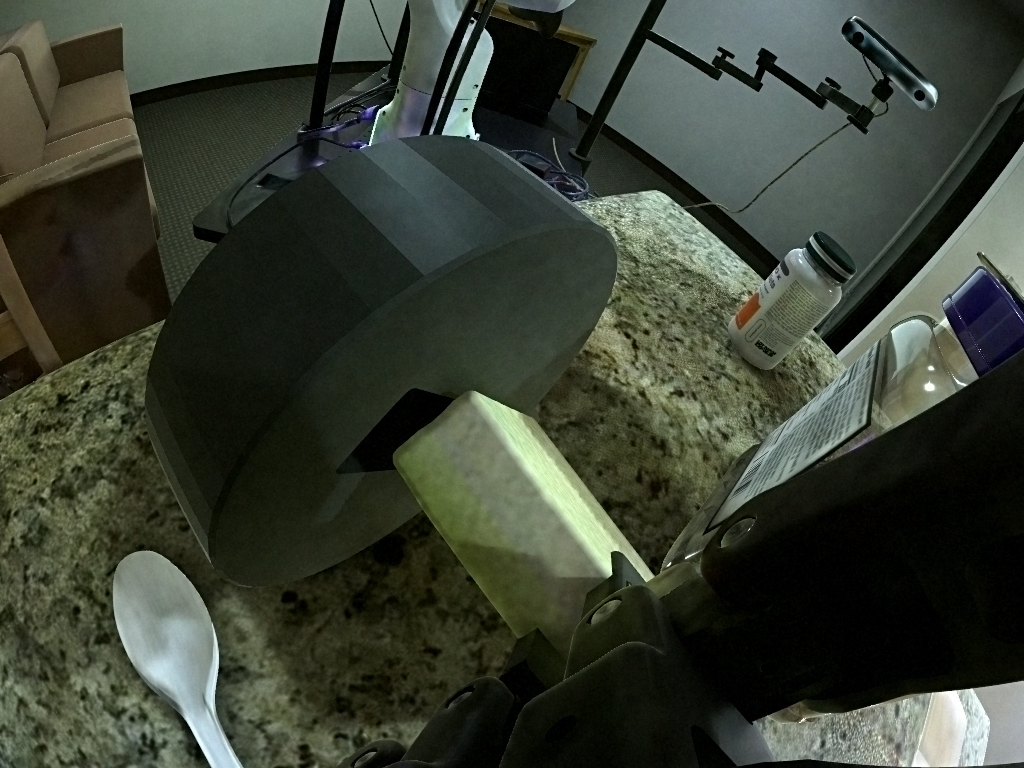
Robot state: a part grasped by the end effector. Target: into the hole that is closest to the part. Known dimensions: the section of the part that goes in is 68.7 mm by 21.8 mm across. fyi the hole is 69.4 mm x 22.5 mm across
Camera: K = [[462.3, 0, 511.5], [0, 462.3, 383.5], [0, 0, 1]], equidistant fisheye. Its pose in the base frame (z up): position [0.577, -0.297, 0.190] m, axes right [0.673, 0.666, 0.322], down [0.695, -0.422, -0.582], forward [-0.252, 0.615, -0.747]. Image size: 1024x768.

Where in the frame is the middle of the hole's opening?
x=442, y=436
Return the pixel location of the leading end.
x=476, y=429
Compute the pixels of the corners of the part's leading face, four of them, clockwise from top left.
x=384, y=452, x=468, y=384, x=531, y=415, x=481, y=454
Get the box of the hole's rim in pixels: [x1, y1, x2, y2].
[331, 387, 509, 475]
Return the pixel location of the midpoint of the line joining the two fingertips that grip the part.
x=599, y=613
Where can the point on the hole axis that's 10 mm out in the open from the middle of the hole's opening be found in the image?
x=469, y=467
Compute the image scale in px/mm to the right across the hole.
4.1
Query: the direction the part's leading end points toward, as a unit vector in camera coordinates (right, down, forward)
[-0.59, -0.77, 0.25]
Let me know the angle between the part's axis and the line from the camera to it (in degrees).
77°
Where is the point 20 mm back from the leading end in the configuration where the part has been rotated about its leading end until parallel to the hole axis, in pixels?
x=529, y=487
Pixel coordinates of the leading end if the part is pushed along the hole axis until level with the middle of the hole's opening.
x=470, y=423
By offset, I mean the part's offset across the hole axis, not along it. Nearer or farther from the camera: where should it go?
nearer
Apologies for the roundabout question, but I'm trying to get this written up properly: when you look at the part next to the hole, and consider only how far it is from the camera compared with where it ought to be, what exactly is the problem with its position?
It's too far from the camera
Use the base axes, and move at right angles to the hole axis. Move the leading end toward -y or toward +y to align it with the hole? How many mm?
-y, 10.2 mm
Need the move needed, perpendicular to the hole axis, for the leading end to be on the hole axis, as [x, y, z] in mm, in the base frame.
[0.0, -10.2, 2.7]
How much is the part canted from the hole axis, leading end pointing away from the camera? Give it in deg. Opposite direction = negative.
-1
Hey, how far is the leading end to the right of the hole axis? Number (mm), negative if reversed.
7.4
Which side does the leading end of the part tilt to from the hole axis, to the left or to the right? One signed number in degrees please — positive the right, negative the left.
6
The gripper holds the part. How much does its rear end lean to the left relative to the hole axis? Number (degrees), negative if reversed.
6
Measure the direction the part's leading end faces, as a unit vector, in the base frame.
[-0.99, 0.09, 0.07]
